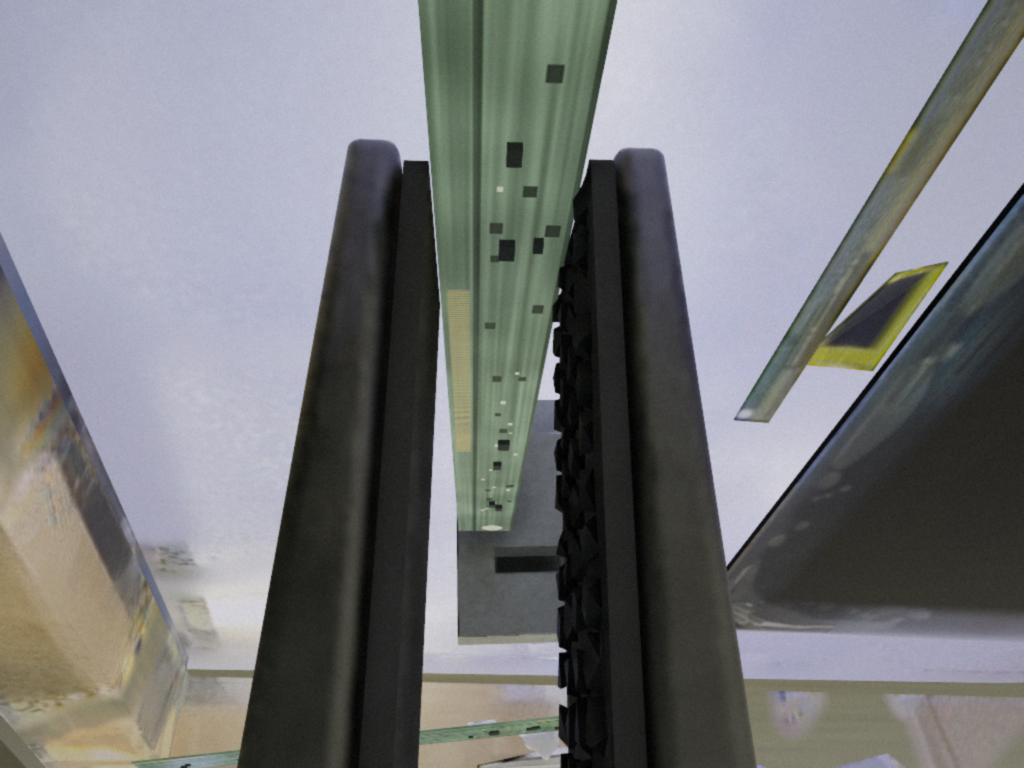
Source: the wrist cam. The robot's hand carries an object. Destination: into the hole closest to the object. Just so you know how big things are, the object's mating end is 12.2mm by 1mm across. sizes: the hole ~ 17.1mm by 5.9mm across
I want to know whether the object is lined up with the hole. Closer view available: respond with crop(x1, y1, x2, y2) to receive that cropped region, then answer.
crop(350, 350, 640, 640)
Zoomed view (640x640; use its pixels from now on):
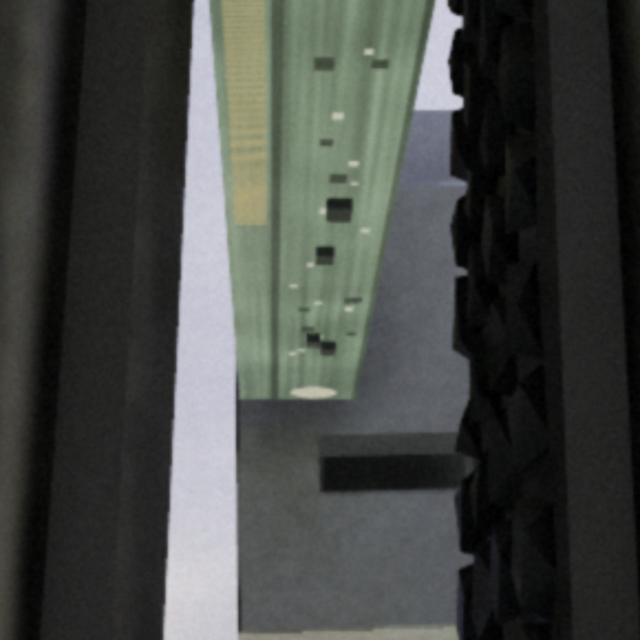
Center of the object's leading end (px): (297, 394)
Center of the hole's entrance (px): (399, 461)
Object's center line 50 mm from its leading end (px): (306, 251)
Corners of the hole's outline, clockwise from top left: (318, 435), (478, 431), (482, 487), (319, 492)
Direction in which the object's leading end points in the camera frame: [-0.05, 0.39, 0.92]

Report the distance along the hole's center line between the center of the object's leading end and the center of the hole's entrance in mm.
Can't tell exactly when looking along the axis: probably 0 to 9 mm. A side view would help.
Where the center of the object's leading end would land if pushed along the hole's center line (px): (297, 399)

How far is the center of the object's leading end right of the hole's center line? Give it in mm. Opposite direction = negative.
-11

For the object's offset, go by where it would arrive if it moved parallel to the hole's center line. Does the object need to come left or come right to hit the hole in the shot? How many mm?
Right, 11 mm

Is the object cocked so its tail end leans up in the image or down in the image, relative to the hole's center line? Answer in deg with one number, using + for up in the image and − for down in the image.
1

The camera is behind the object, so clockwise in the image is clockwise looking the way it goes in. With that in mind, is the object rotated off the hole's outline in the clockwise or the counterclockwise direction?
It's rotated off in the clockwise direction.

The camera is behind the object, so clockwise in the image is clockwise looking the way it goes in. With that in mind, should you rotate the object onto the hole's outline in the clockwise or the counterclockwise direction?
Rotate it in the counterclockwise direction.

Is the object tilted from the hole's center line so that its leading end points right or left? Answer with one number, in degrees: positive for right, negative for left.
1

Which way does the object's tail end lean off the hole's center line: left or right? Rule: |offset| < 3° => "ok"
ok

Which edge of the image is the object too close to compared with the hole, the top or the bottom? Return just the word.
top

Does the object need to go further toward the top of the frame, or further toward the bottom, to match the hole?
Further toward the bottom
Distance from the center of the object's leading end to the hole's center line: 13 mm
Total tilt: 1°
